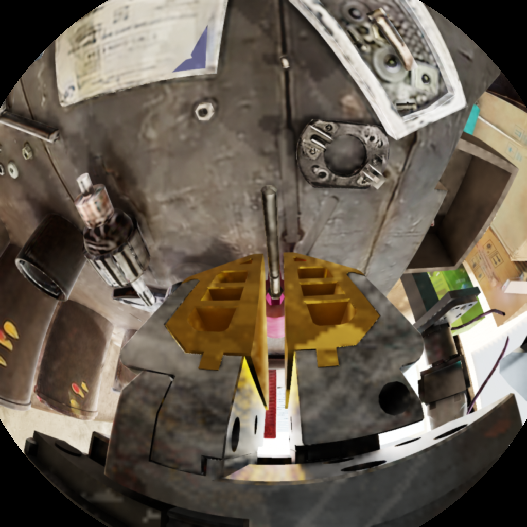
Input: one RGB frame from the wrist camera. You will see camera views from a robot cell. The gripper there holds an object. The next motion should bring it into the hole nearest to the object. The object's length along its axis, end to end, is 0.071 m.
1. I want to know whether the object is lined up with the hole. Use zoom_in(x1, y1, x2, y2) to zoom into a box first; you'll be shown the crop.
zoom_in(210, 230, 310, 330)
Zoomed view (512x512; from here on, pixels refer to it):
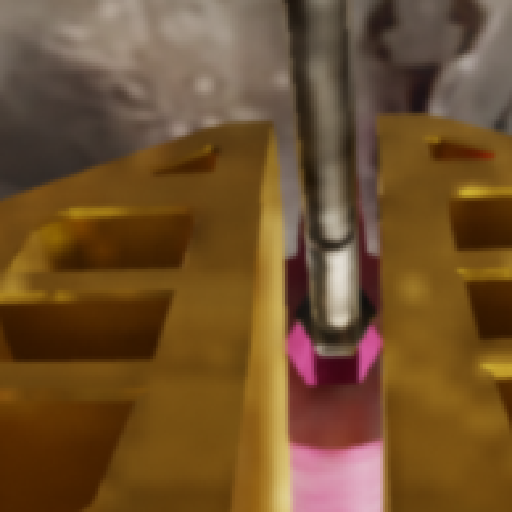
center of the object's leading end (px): [336, 330]
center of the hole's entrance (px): [333, 344]
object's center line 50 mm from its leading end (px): [317, 22]
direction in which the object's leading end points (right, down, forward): [0.08, 0.56, 0.83]
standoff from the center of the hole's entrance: 2.5 mm
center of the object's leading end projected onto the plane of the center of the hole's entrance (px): [337, 342]

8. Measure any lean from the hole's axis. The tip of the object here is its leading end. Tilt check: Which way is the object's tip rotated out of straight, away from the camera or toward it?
The tip is rotated 5.0° away from the camera.
